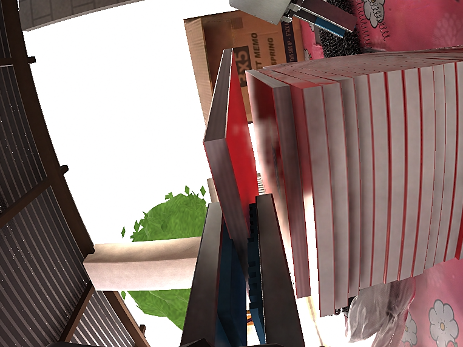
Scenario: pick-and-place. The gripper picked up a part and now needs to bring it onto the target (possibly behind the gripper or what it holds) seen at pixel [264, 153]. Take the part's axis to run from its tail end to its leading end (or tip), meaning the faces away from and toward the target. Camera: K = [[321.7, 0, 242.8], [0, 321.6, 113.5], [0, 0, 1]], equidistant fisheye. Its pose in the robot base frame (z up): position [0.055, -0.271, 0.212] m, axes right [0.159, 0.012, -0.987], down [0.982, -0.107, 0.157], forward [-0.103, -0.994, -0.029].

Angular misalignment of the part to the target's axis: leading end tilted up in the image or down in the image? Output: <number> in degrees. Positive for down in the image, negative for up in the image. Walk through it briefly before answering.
Leading end at (248, 154)
10 mm back along its center line: (227, 158)
If it were straight, that would be at (226, 158)
The difference has a component of 0.3 px down in the image
At about 2.13 px/mm, that's 0.3 / 2.13 = 0.1 mm
Its tail end leans asin(0.1 / 10) = 1° that way, so its leading end points up in the image
Answer: -1
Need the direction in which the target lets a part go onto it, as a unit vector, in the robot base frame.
[0.00, 0.00, -1.00]
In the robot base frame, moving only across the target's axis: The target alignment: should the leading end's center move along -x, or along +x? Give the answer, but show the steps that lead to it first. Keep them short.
Move down in the image ≈ 0.7 mm, along [1.00, 0.03, 0.00]
Move farther from the camera ≈ 14.0 mm, along [0.03, -1.00, 0.00]
x: 0.7 × 1.0 + 14.0 × 0.03 = 1.1 mm
Answer: +x
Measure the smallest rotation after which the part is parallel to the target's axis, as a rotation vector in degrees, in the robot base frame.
[-5, -1, 0]
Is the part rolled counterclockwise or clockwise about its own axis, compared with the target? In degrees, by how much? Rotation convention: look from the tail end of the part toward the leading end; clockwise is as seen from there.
Clockwise, 11 degrees
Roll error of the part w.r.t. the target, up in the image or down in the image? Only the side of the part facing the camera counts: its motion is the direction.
Down
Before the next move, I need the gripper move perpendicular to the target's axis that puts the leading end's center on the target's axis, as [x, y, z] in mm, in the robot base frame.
[1.0, -14.0, 0.0]
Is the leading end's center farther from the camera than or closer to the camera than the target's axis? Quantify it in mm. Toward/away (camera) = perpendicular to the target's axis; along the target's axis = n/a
Hard to tell from this view: somewhere between 34.0 mm closer and 5.0 mm closer. I'd look again from closer, or from another side.
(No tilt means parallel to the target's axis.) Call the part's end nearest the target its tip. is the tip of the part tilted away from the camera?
no
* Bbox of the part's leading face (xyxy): [226, 47, 272, 322]
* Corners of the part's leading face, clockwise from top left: (232, 47), (255, 160), (272, 322), (226, 138)
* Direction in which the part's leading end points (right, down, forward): [0.98, -0.18, -0.05]
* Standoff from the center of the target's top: 8.5 mm
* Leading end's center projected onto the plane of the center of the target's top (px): (266, 152)
